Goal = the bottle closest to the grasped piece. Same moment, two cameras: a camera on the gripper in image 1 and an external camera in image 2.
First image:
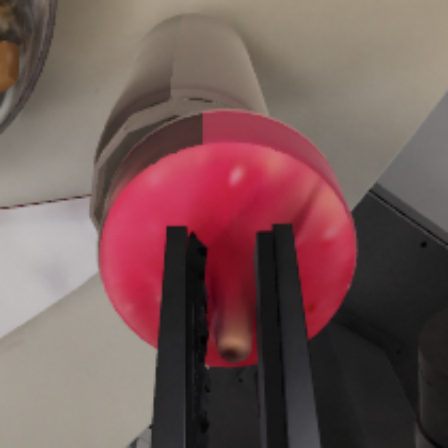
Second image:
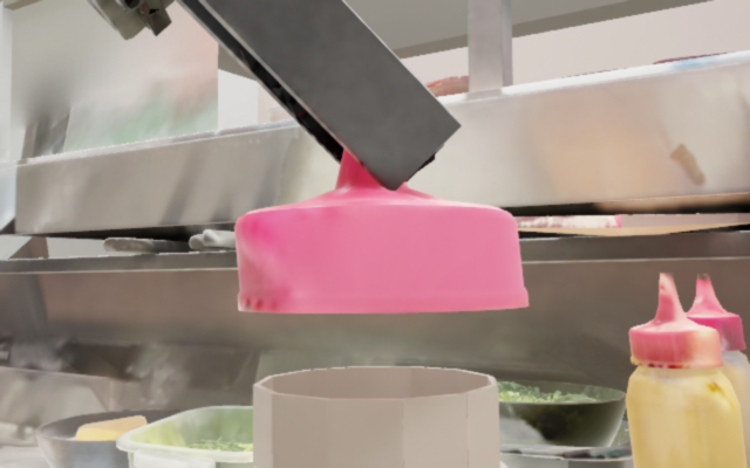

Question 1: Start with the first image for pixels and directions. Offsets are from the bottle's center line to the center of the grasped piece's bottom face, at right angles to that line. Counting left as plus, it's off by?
-9.9 mm
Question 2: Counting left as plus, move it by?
9.9 mm
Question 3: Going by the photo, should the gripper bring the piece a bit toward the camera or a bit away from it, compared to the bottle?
A bit away from the camera, 1.0 mm.
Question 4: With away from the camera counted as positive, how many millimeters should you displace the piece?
1.0 mm
